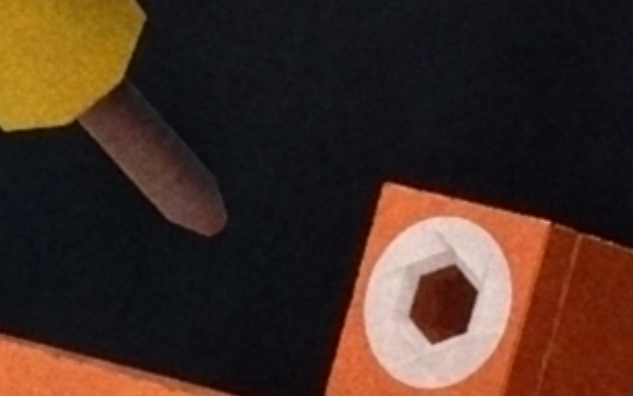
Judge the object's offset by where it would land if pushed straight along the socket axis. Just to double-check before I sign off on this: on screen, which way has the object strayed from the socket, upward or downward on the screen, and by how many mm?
Upward, 0.6 mm

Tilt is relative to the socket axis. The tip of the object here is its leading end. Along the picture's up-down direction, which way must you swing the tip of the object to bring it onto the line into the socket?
Upward

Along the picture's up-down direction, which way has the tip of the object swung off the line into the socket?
Downward

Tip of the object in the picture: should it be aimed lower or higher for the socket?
higher

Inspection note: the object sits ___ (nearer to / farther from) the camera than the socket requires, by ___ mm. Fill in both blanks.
Farther from, 1.8 mm

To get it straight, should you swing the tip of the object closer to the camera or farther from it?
farther

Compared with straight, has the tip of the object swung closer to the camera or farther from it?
closer
